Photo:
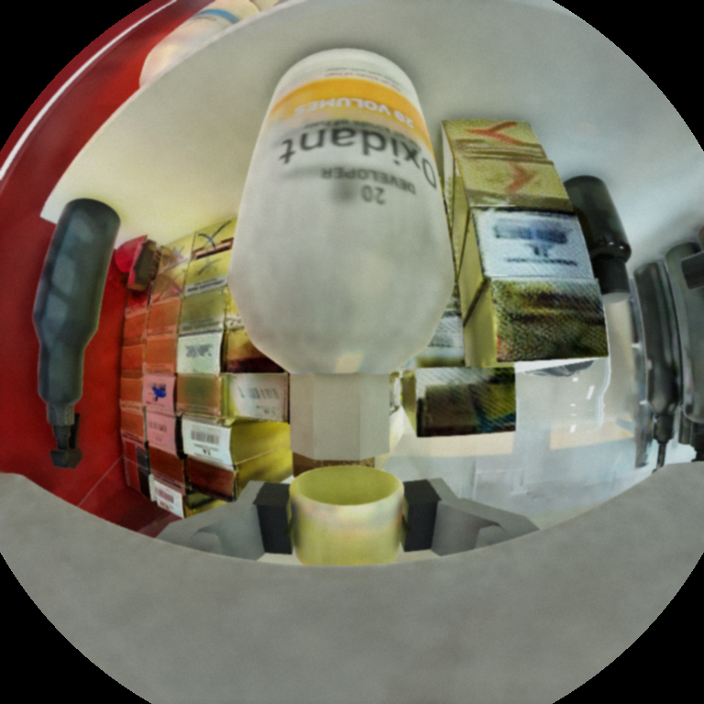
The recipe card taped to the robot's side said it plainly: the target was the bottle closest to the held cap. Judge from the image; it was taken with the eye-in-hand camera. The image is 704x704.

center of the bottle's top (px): (340,448)
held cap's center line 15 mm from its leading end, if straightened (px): (347,525)
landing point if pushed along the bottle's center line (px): (346,446)
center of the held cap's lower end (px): (346,482)

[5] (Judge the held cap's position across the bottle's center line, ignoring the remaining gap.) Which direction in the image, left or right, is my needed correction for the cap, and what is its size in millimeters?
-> Left, 1.6 mm
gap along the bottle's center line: 11.1 mm
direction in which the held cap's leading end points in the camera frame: [0.00, -1.00, 0.07]
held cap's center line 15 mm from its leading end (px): (347,524)
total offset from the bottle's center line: 2.4 mm
